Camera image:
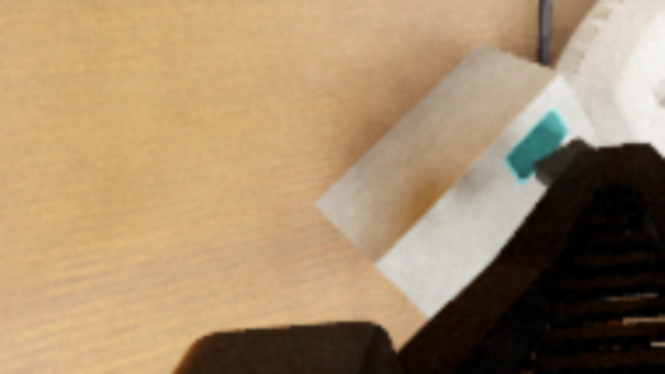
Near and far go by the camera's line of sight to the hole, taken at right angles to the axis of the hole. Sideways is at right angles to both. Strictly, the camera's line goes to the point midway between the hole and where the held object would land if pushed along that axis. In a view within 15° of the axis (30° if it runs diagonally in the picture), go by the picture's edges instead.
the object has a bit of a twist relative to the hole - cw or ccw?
cw
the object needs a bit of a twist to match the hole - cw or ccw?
ccw
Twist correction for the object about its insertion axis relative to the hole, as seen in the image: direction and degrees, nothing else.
counterclockwise 16.0°
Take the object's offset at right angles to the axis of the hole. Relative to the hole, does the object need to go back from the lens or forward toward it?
Forward toward the lens, 2.1 mm.
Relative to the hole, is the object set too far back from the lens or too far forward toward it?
Too far back from the lens, 2.1 mm.
